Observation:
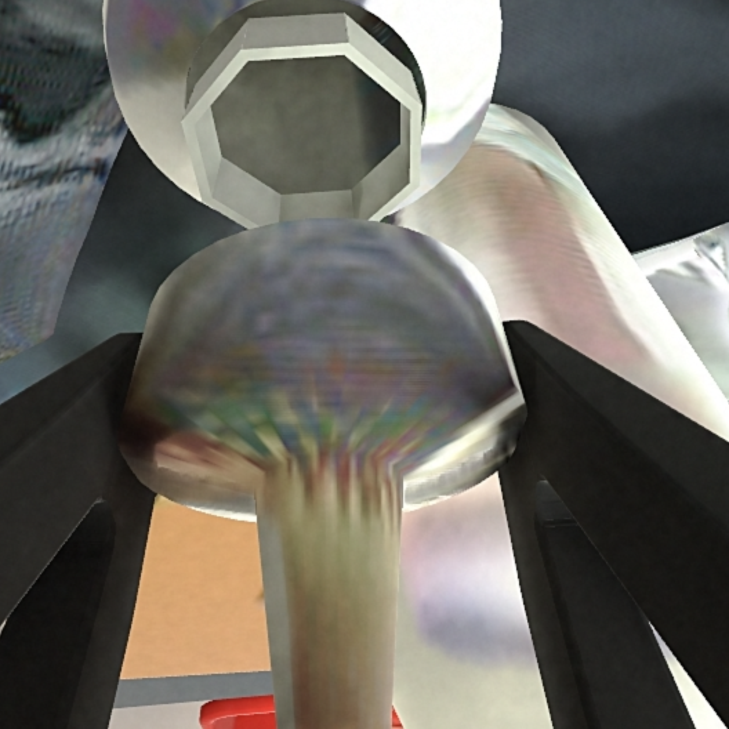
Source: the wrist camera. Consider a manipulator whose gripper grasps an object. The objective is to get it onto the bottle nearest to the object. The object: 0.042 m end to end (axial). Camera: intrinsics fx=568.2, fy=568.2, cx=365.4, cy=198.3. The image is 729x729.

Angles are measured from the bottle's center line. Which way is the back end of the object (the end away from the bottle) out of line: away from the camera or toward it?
Away from the camera
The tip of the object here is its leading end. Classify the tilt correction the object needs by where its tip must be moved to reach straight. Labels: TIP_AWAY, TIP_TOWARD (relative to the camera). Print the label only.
TIP_AWAY
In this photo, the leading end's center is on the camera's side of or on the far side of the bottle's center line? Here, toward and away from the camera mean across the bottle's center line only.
Far side
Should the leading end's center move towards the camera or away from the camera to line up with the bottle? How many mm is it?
Towards, 10 mm
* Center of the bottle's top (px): [306, 156]
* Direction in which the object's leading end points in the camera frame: [-0.07, -0.67, 0.74]
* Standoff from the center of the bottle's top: 21 mm
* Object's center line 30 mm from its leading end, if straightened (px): [332, 685]
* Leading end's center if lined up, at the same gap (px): [304, 268]
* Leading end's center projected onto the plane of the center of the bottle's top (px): [324, 216]
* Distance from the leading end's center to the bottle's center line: 10 mm
